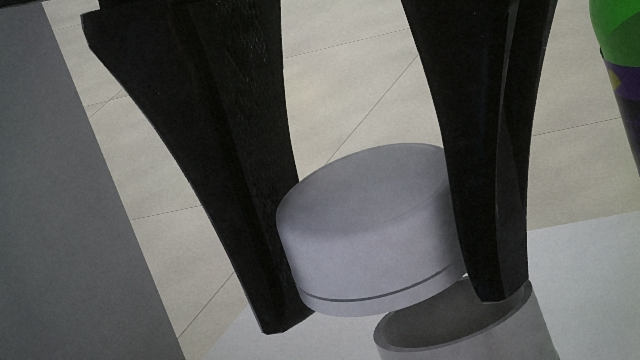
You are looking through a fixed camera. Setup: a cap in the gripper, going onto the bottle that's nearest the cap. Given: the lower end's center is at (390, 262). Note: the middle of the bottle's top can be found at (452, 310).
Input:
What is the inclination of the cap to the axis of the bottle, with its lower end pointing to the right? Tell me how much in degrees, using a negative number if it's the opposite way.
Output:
-1
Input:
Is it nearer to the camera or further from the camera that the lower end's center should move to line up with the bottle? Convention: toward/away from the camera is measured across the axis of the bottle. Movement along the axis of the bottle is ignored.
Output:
Nearer
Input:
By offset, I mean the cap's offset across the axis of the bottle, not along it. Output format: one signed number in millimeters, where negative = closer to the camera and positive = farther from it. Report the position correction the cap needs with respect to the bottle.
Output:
-6.9
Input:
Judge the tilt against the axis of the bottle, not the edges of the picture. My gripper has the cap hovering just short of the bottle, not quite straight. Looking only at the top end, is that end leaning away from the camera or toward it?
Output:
Toward the camera.
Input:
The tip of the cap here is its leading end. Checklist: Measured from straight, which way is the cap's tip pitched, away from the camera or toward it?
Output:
The tip is pitched 8° away from the camera.
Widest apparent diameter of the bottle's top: 167 px
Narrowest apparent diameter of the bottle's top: 62 px
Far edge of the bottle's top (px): (441, 282)
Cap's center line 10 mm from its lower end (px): (376, 220)
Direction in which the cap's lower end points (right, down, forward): [0.30, 0.86, 0.42]
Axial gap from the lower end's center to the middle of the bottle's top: 11.4 mm
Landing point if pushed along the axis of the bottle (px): (409, 312)
